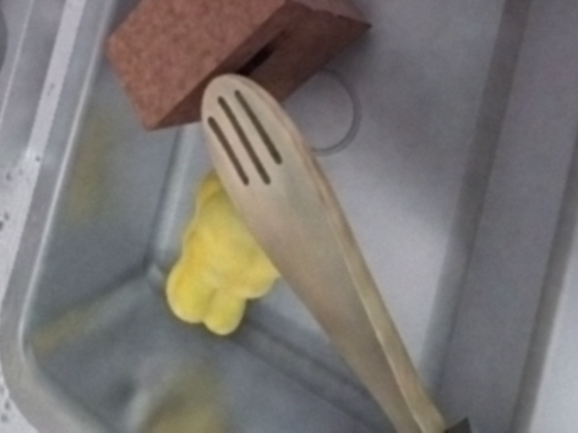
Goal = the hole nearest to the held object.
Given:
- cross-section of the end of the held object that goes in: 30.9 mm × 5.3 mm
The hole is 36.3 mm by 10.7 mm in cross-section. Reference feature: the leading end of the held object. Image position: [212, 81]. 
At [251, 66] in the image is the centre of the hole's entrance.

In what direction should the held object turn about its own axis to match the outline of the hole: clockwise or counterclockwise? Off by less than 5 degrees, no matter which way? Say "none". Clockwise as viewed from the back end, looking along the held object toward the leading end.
Clockwise
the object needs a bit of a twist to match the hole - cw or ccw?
cw
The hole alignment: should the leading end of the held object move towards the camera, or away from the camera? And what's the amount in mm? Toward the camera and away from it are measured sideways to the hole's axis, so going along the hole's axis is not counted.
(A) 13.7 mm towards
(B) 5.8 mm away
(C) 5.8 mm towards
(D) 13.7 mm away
D
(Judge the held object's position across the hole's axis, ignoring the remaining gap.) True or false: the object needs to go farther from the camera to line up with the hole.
True
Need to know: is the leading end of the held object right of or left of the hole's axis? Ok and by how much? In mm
12.5 mm left
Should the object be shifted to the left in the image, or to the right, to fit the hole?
It should be shifted to the right.
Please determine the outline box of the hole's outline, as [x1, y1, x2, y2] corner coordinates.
[207, 29, 294, 99]
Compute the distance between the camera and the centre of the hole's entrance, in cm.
13.8 cm
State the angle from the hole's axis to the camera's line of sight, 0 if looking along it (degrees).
72
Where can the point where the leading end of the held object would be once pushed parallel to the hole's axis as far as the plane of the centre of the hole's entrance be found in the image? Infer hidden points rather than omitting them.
[209, 75]
